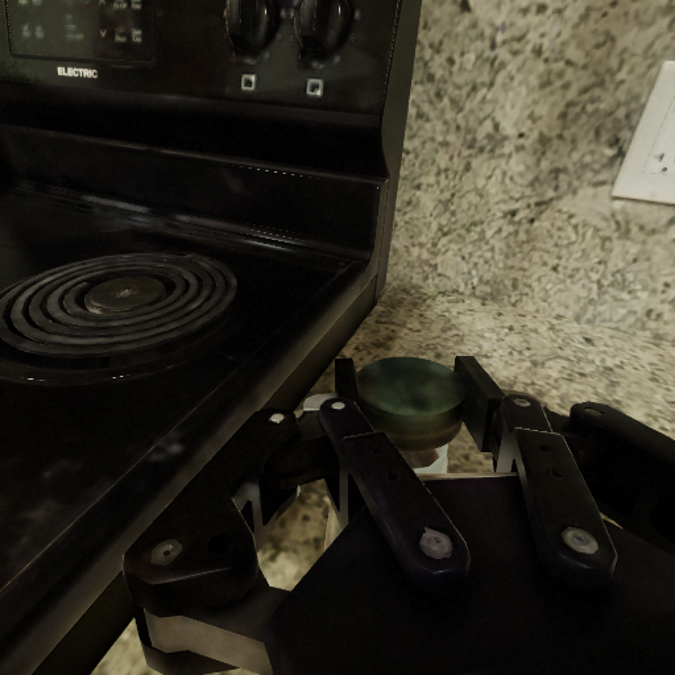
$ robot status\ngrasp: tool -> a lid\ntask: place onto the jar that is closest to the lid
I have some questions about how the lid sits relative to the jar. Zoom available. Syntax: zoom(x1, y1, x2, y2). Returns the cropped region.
zoom(300, 340, 490, 530)
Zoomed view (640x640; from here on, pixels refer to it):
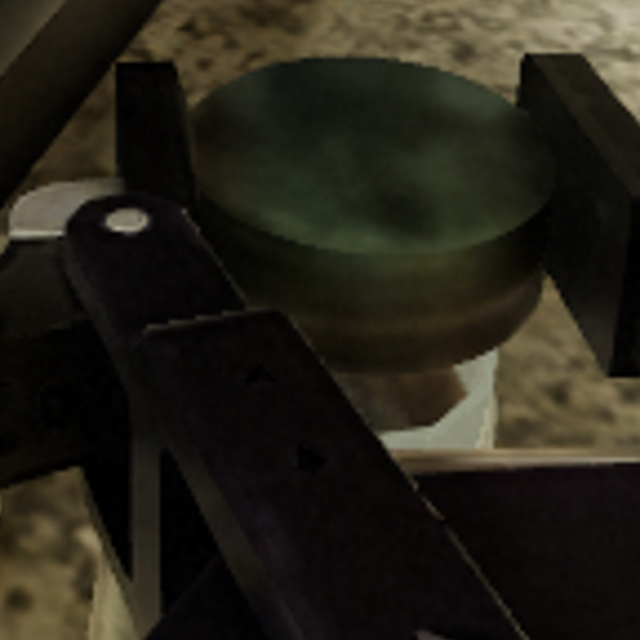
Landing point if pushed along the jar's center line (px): x=343, y=304
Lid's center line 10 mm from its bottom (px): x=359, y=182
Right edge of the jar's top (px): x=499, y=355
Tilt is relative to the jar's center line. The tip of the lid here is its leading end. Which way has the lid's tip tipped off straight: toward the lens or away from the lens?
Toward the lens, by 8°.
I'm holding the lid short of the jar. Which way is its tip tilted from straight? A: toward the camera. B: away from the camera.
A
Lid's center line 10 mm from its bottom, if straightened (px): x=366, y=190
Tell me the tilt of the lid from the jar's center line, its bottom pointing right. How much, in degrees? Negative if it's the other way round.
+6
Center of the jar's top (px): x=340, y=316
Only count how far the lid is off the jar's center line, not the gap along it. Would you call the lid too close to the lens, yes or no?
No
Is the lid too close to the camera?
No.
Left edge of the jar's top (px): x=187, y=279
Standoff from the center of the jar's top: 9 mm
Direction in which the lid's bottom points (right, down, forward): [0.01, 0.91, 0.41]
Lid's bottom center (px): x=354, y=252
